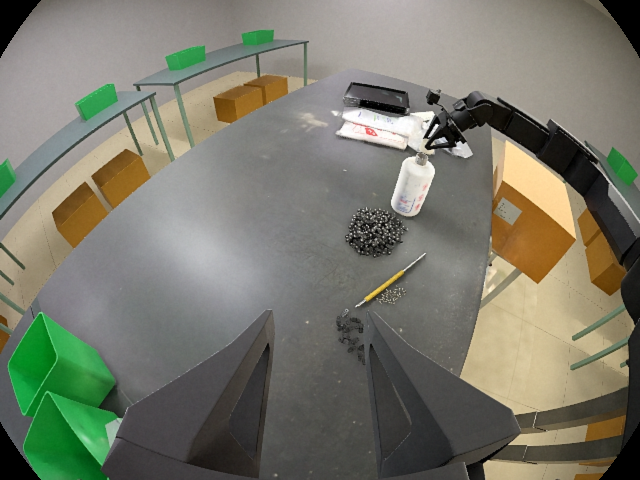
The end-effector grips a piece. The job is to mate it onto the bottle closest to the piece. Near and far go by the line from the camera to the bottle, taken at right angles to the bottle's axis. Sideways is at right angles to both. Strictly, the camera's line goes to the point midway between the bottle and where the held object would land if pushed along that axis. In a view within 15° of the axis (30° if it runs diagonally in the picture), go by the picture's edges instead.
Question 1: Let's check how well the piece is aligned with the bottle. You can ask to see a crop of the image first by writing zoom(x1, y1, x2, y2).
zoom(380, 110, 480, 210)
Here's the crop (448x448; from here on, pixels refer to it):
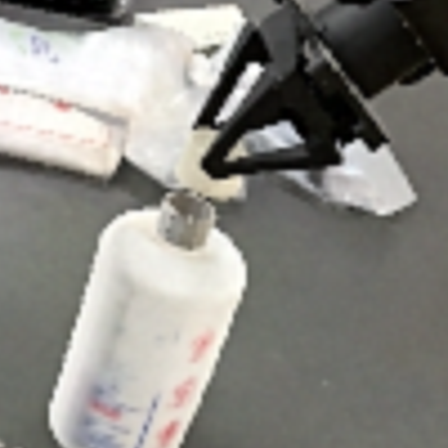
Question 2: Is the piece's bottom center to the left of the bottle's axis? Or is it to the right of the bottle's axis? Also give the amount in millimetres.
Can't tell exactly from this view: somewhere between 4 mm left and 8 mm right. A closer look or another angle would help.
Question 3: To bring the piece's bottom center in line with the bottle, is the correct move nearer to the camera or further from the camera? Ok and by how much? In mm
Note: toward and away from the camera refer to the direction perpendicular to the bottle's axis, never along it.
Unclear from this view: probably between 19 mm nearer and 5 mm further. I'd look again from closer, or from another side.
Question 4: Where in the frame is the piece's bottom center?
(206, 180)
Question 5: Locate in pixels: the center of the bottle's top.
(190, 206)
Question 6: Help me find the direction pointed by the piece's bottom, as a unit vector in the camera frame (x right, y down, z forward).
[-0.02, 0.59, 0.81]
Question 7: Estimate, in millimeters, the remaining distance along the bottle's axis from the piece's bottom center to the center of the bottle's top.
Unclear from this far: probably 0 to 48 mm. A closer look would settle it.
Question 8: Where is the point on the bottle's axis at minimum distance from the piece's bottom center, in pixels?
(197, 183)
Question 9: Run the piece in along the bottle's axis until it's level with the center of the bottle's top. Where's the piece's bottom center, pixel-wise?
(199, 202)
